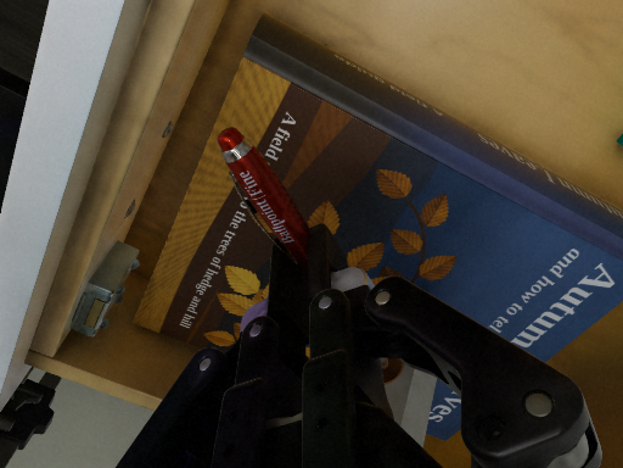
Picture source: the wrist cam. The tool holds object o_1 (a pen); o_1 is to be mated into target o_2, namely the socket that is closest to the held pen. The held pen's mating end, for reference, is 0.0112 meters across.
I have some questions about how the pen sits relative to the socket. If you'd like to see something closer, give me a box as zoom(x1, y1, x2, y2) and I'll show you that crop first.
zoom(320, 300, 450, 430)
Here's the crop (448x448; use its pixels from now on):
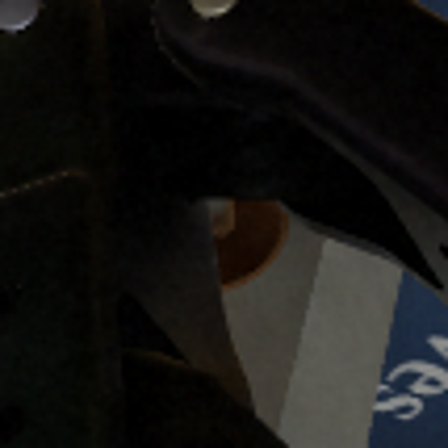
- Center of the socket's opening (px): (225, 233)
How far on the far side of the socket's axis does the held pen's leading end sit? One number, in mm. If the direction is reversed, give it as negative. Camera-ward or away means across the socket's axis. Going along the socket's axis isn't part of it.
-1.8
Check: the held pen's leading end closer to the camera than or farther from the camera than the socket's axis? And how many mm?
Closer, 1.8 mm
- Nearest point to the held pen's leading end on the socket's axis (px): (215, 218)
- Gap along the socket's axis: 3.5 mm
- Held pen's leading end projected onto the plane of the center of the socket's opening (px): (232, 240)
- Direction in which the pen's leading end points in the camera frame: [0.46, 0.70, 0.54]
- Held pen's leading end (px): (222, 225)
